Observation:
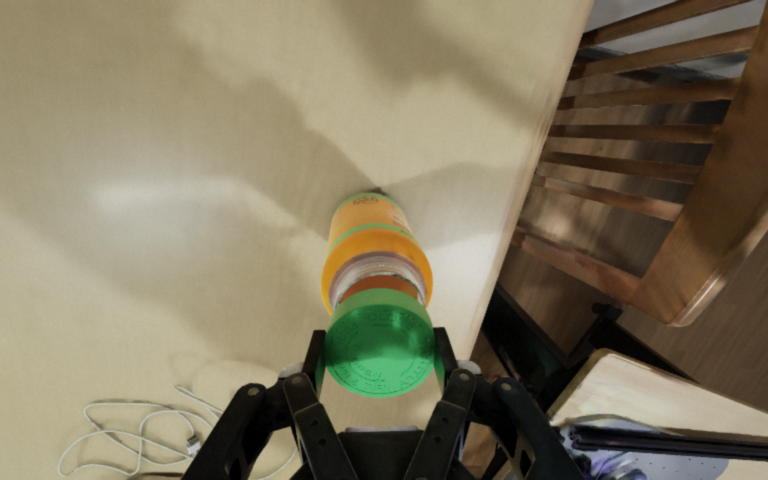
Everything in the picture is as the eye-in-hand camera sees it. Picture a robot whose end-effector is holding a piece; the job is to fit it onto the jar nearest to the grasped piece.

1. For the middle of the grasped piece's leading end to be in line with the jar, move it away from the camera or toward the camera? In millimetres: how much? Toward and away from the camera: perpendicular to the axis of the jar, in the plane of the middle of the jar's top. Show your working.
Leading end at [380, 335], jar at [380, 313]
Gap along the axis ≈ 7.2 mm
Pushed straight on, it lands at [379, 328]
Its miss has a component of 14.7 px away from the camera
Scale that way ≈ 1.25 px/mm
Offset = 14.7 / 1.25 = 11.8 mm
Answer: Toward, 11.8 mm
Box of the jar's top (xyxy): [334, 272, 425, 351]
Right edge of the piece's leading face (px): [432, 329]
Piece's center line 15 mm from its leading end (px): [380, 350]
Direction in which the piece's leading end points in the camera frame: [-0.02, -0.34, 0.94]
